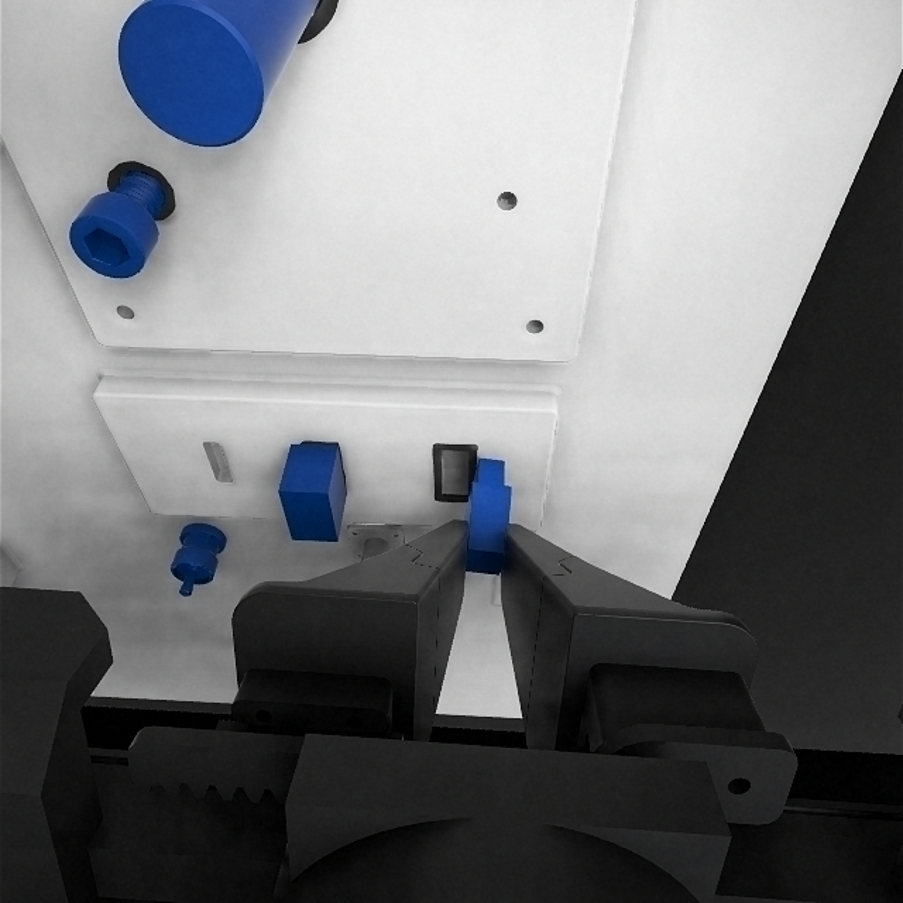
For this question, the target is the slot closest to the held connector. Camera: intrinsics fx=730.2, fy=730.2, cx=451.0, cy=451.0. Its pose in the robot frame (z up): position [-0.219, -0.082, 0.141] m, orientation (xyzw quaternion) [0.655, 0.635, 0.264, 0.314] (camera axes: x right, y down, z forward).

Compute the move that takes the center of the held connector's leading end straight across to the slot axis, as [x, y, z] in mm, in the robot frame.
[-0.1, -8.4, 0.0]
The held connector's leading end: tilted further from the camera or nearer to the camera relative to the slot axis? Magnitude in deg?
1 deg further
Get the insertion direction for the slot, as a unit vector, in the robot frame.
[0.00, 0.00, -1.00]
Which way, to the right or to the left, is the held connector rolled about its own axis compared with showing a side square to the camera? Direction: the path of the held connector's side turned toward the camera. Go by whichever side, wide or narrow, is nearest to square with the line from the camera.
right
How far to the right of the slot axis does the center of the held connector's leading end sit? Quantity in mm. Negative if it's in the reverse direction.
8.4
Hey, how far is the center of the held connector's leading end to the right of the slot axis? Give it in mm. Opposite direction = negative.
8.4
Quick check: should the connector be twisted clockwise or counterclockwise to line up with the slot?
counterclockwise
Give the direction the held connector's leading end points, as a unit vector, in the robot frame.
[0.02, 0.00, -1.00]
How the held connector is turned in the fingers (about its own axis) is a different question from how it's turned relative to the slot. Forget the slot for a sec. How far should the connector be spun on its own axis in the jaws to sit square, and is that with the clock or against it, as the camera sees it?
6 degrees against the clock
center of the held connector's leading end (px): [486, 481]
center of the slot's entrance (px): [454, 474]
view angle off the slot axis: 50 deg
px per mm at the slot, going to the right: 3.7
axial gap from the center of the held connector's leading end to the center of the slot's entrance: 2.3 mm
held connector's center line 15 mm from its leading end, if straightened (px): [484, 527]
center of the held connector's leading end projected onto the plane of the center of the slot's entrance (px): [486, 475]
